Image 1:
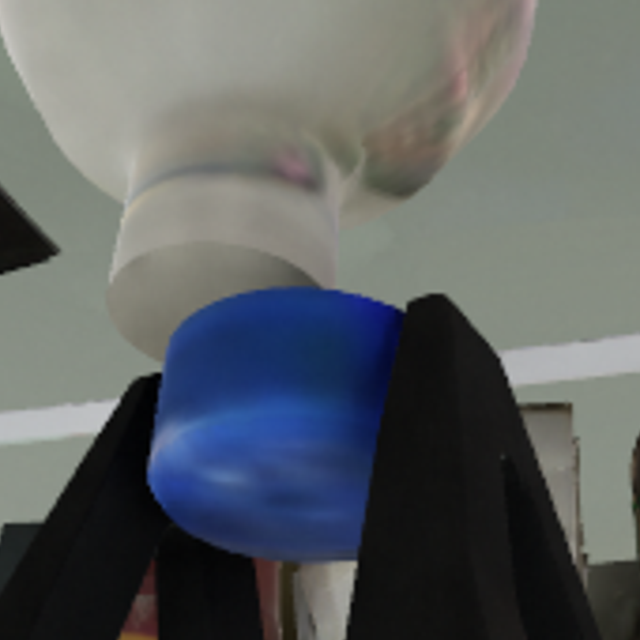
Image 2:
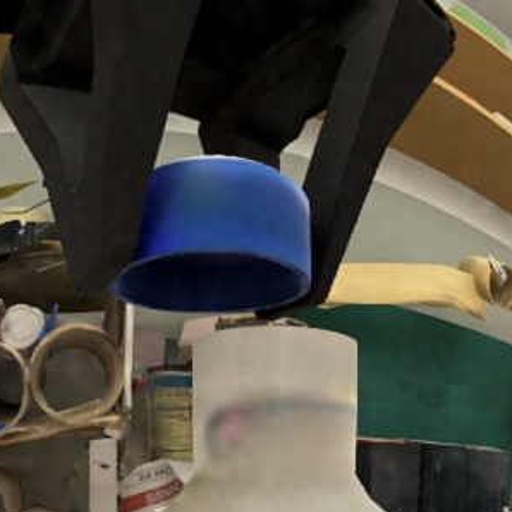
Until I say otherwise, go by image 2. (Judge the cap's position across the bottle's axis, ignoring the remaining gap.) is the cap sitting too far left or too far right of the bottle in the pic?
too far left

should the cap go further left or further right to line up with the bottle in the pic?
further right

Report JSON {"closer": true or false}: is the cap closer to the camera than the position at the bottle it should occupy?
{"closer": true}
